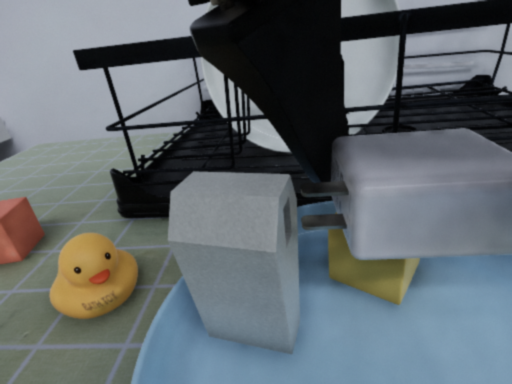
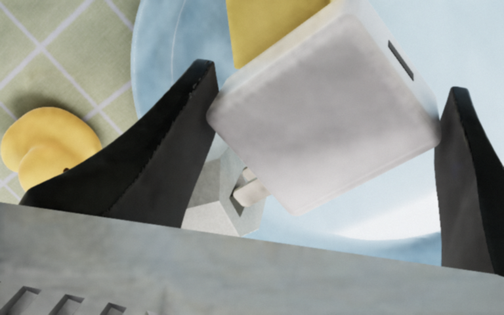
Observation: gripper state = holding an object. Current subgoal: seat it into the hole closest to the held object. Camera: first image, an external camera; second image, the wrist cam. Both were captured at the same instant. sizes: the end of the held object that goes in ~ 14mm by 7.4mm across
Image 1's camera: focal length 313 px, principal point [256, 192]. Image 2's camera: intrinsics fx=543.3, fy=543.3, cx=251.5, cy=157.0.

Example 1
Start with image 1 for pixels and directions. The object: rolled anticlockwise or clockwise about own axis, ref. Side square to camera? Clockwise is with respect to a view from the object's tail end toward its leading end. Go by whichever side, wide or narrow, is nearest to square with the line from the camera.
Anticlockwise
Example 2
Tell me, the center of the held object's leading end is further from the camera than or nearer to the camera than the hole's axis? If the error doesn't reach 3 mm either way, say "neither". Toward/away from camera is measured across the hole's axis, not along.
neither
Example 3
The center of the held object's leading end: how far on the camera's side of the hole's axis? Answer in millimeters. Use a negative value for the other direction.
-2
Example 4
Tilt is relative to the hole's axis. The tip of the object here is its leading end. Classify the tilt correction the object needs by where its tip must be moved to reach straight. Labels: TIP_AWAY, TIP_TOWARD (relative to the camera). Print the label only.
TIP_AWAY
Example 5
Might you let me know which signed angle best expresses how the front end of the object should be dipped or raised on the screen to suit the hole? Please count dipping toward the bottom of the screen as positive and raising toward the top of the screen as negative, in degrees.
-7°
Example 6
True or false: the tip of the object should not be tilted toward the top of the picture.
False
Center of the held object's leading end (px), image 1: [301, 207]
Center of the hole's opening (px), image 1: [287, 222]
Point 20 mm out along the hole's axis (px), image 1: [350, 227]
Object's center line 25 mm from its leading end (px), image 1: [378, 203]
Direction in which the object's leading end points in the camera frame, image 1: [-1.00, 0.05, 0.08]
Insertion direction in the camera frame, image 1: [-0.95, -0.05, 0.32]
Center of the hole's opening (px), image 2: [240, 194]
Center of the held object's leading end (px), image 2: [242, 189]
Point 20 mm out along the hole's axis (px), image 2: [292, 182]
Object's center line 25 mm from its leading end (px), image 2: [300, 155]
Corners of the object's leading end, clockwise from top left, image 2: [240, 170], [253, 184], [244, 209], [230, 193]
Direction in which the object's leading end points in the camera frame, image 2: [-0.74, 0.45, 0.50]
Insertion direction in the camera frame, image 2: [-0.87, 0.24, 0.42]
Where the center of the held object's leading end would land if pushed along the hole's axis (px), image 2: [232, 191]
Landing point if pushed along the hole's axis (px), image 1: [289, 206]
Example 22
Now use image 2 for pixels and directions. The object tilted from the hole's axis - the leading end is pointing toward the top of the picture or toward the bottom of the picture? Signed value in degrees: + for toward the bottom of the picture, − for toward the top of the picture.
+13
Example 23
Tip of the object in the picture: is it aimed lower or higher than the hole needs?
lower
